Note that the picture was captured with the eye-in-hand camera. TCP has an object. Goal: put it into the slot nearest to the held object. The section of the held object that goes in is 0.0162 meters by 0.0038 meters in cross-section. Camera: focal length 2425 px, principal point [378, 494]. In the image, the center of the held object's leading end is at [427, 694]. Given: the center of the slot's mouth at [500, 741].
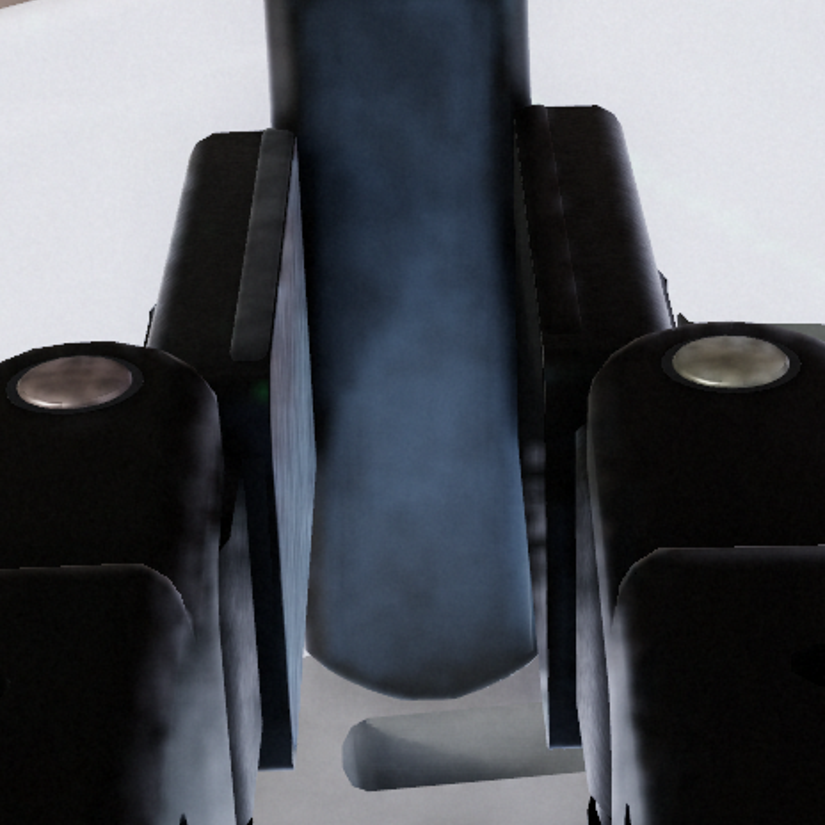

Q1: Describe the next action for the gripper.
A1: Tilt the object's back end 3° left, pivoting on its leading end. Turn it 3° counterclockwise, as seen from its back end. Move the object 4.5 mm right. Then push it straight in.
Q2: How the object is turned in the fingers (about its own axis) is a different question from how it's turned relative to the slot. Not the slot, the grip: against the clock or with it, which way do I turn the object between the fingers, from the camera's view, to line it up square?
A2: against
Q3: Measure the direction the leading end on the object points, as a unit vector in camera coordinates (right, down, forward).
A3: [0.05, 0.87, 0.48]
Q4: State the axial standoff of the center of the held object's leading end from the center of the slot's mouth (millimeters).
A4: 4.0
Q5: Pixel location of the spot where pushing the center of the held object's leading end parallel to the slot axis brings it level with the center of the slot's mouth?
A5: [433, 744]
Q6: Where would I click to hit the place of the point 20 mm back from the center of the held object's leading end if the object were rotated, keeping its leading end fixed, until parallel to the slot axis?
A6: [399, 424]
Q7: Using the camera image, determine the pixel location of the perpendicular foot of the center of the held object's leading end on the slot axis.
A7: [495, 691]
